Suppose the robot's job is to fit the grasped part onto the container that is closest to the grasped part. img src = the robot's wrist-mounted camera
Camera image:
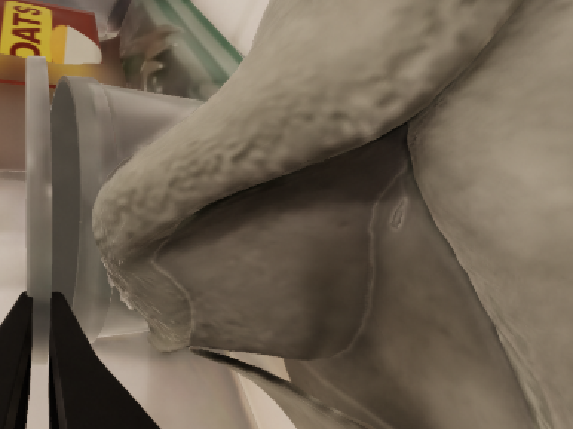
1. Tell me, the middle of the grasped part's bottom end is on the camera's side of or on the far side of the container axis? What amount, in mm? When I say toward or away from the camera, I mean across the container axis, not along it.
Hard to tell from this view: somewhere between 25.0 mm to the camera's side and 5.0 mm to the camera's side. A closer look or another angle would help.
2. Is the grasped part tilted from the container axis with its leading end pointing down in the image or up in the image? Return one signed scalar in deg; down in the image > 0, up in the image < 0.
-1
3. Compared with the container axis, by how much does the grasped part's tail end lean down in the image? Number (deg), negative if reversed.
1
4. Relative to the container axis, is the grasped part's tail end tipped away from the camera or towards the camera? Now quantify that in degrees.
away, 3°
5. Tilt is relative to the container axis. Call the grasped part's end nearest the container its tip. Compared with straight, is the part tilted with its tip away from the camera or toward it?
It's tilted with its tip toward the camera.
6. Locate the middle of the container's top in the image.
(55, 207)
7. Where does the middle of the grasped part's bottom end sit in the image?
(42, 207)
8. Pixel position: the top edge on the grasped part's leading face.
(41, 67)
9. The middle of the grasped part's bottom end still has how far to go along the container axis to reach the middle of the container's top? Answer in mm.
6.9 mm
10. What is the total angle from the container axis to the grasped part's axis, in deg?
4°
